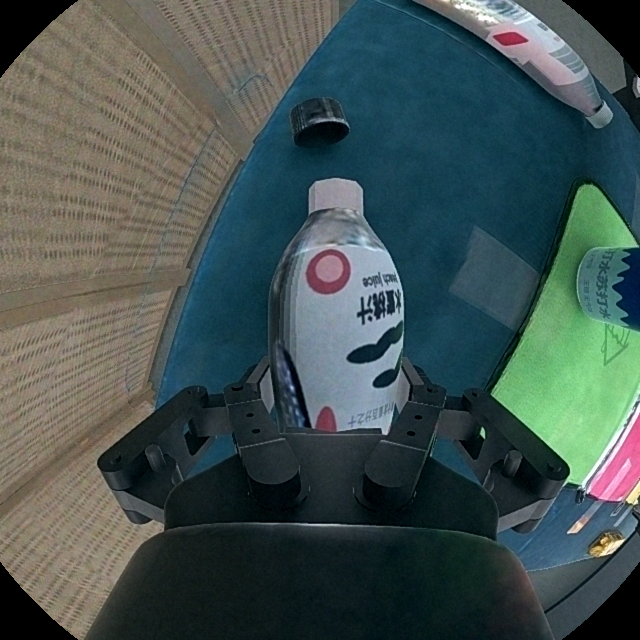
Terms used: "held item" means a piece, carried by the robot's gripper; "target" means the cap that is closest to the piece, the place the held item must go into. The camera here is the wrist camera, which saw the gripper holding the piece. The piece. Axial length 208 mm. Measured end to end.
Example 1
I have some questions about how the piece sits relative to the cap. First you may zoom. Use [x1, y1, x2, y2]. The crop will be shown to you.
[240, 50, 560, 370]
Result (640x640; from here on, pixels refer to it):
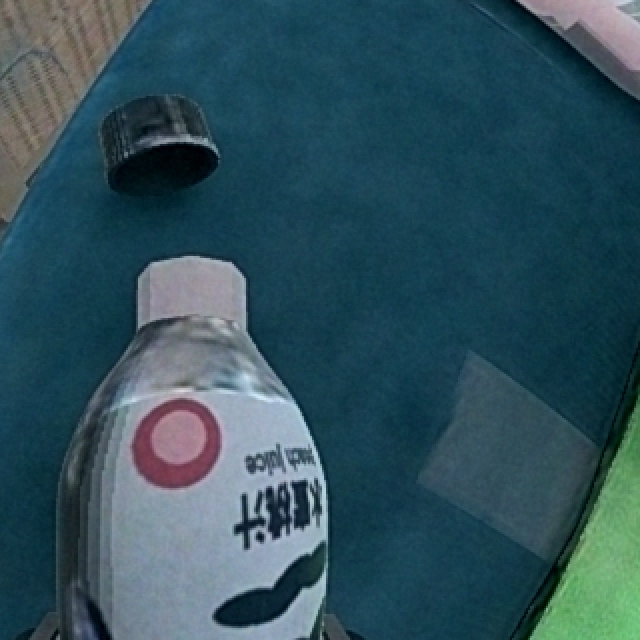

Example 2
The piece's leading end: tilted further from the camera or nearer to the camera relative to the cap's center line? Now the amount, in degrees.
further, 7°

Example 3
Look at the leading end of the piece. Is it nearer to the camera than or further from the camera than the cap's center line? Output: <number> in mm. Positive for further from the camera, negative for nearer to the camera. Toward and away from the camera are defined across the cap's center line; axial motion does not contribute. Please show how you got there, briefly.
Leading end at (191, 277), cap at (163, 171)
Gap along the axis ≈ 37.4 mm
Pushed straight in, it lands at (161, 159)
Its miss has a component of 12.2 px nearer to the camera
Scale that way ≈ 1.57 px/mm
Offset = 12.2 / 1.57 = 7.8 mm
=> -7.8
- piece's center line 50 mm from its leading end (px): (192, 464)
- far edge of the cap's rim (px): (168, 191)
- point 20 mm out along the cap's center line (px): (178, 229)
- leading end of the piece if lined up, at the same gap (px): (192, 285)
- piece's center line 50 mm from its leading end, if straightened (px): (232, 460)
